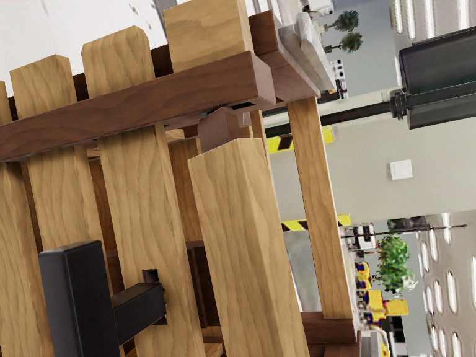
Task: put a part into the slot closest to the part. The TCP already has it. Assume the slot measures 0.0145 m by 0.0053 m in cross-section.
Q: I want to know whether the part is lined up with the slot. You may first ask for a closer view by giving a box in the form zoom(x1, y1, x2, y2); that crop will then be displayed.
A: zoom(110, 60, 320, 270)
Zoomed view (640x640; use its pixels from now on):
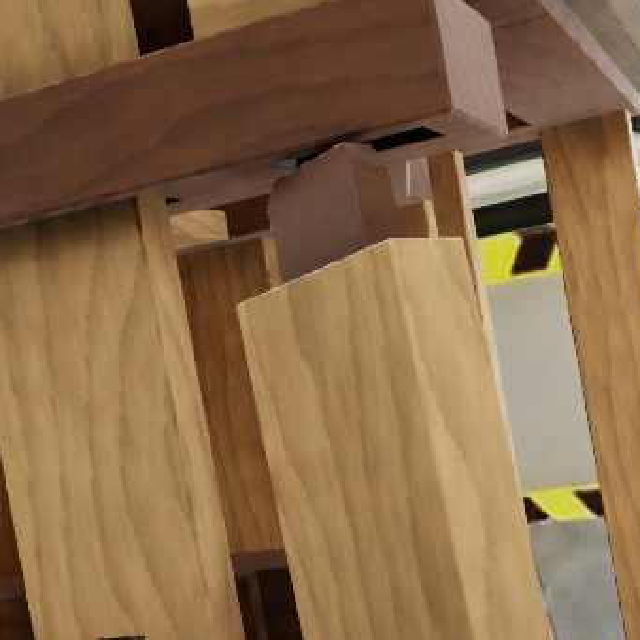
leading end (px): x=320, y=162
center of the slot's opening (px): x=355, y=150
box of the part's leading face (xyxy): [264, 138, 379, 183]
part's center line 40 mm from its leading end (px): x=413, y=605
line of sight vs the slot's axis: 80 degrees
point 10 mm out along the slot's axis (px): x=373, y=257
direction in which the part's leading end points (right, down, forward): [-0.21, -0.97, 0.09]
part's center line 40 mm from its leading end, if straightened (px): x=397, y=598
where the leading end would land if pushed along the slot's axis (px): x=318, y=150
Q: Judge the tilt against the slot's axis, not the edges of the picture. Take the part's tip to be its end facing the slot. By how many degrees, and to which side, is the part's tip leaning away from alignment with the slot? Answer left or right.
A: 2 degrees, left
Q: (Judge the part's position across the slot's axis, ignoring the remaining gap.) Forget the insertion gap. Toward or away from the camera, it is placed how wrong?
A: Too much toward the camera
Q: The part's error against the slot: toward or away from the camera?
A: Toward
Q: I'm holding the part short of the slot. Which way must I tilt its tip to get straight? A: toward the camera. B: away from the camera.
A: A
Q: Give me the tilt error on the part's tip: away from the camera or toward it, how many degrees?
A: Away from the camera, 6°
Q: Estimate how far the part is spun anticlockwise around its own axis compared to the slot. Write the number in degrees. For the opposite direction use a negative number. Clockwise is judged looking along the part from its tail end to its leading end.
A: 26
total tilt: 7 degrees
